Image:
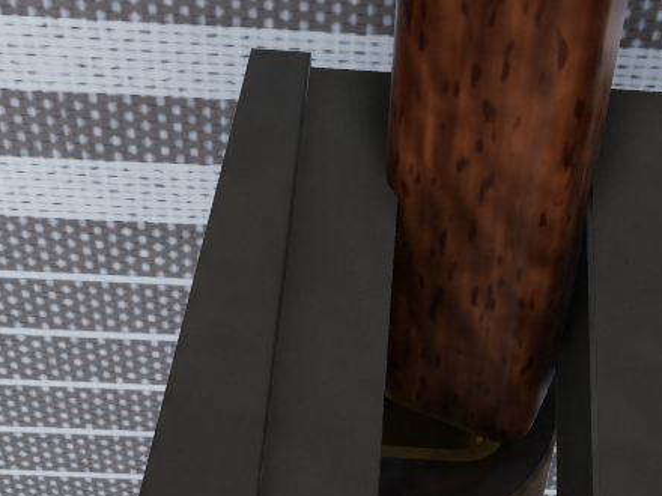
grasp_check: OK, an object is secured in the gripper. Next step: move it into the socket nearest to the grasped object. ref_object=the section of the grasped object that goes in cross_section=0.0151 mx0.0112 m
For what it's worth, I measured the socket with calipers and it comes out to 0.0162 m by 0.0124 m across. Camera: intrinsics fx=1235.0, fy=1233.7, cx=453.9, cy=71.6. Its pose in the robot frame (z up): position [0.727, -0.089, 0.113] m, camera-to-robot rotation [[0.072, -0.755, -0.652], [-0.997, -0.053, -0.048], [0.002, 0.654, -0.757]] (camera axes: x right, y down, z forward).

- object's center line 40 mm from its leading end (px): (505, 59)

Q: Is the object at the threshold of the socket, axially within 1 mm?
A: yes

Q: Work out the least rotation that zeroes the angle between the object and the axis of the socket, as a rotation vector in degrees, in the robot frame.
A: [0, 0, 0]

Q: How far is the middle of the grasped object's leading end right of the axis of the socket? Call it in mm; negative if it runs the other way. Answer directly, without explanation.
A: 5.5

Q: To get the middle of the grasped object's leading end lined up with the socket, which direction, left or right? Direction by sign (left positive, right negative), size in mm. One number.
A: 5.5
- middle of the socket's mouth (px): (402, 386)
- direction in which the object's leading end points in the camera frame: [-0.07, 0.75, 0.65]
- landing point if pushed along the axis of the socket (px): (462, 393)

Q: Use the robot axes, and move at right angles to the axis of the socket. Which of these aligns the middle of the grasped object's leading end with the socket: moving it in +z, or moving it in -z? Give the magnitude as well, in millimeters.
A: -z, 0.5 mm

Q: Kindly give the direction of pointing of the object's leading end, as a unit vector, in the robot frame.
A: [-1.00, 0.00, 0.00]

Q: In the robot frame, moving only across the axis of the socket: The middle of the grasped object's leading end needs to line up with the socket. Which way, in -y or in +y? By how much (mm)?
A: +y, 5.4 mm

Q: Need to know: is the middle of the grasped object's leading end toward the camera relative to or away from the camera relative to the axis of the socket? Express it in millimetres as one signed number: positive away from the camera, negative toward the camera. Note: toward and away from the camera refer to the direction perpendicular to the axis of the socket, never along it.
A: -0.1

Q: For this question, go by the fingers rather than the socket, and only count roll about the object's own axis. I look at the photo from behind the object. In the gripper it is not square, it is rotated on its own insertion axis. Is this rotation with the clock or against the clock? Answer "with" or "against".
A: with

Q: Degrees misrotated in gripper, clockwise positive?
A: +22°
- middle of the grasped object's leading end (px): (462, 393)
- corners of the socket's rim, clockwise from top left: (321, 325), (492, 337), (491, 452), (305, 439)

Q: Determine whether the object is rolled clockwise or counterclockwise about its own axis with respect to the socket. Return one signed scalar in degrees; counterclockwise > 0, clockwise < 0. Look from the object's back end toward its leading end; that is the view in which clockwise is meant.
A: -21

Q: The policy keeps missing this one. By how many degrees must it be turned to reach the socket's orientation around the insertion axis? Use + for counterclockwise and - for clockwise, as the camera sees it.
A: 21°
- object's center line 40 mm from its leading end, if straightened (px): (506, 57)
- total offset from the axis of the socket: 5.5 mm
